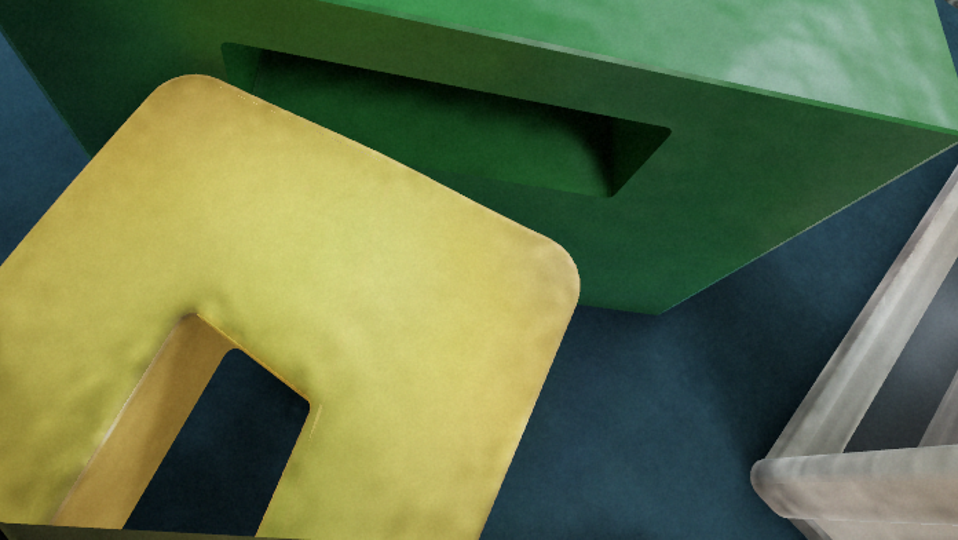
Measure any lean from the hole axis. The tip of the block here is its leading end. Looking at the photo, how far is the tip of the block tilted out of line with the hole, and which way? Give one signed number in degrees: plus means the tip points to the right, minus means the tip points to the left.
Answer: 20.3°
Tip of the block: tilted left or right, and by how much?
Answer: Right by 20.3°
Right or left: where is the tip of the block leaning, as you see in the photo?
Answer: right
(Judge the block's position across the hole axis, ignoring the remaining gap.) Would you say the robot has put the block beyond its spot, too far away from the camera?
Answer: Yes
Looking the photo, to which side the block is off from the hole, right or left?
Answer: Left
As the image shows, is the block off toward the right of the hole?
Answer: No
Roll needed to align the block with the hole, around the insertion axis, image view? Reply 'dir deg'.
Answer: cw 5.3
